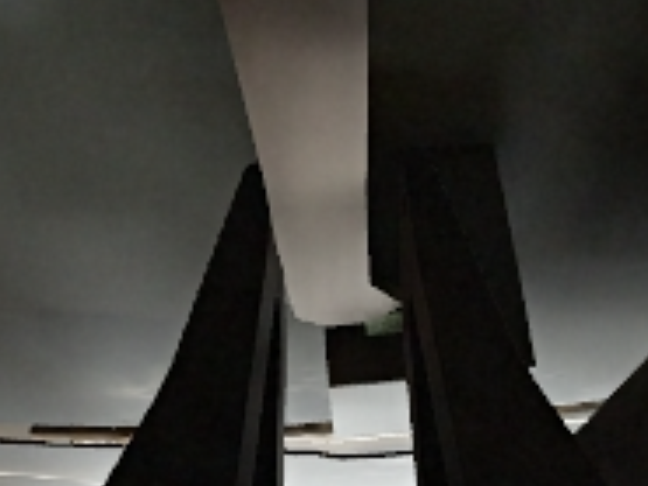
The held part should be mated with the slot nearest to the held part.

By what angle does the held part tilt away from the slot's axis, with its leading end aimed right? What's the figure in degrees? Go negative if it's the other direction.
-1
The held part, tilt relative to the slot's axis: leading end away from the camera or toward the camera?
away
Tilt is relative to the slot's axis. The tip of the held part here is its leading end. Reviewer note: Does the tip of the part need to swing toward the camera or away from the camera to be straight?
The tip needs to swing 7° toward the camera.
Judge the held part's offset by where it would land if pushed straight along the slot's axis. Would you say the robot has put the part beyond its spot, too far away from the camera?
No
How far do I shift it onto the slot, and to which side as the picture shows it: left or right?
12.0 mm to the right
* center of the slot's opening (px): (415, 320)
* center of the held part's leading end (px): (346, 317)
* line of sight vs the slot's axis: 21°
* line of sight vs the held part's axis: 14°
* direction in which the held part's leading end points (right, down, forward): [0.01, 0.38, 0.93]
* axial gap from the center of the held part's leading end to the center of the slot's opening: 6.6 mm
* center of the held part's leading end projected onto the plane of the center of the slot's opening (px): (347, 331)
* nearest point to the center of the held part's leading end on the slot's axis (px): (418, 306)
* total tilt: 7°
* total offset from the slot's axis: 12.4 mm
